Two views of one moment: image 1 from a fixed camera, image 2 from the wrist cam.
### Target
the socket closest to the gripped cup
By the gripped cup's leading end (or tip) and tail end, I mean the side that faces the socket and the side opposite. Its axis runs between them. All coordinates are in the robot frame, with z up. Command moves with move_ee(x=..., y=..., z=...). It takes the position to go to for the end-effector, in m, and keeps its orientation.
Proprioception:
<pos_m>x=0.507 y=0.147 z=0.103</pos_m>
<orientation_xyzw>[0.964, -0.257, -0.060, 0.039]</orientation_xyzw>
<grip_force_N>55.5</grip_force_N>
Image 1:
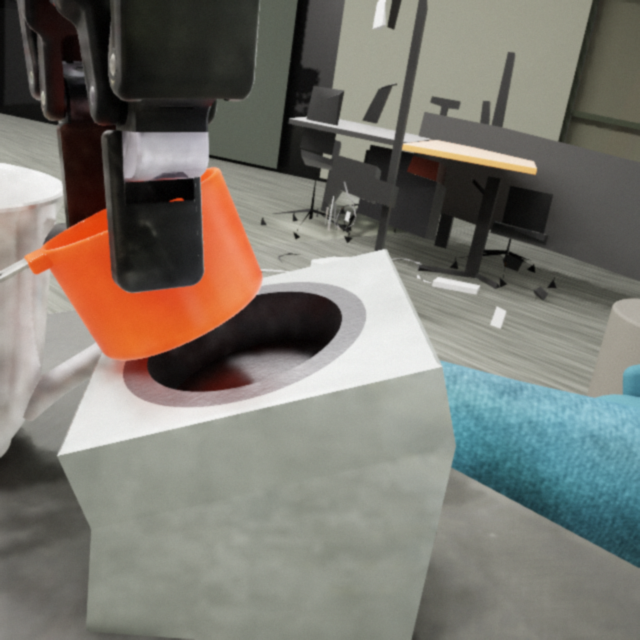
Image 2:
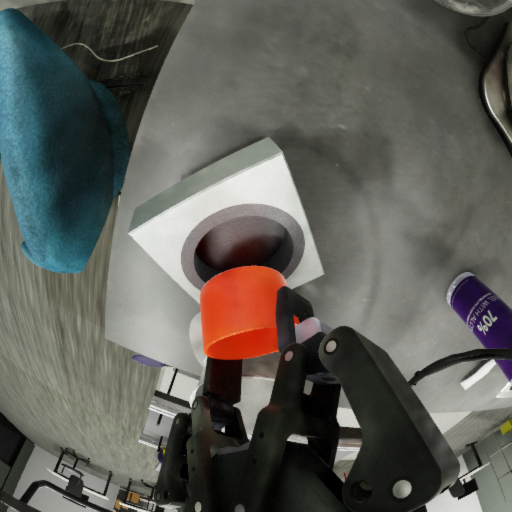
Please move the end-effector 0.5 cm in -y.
move_ee(x=0.507, y=0.142, z=0.103)
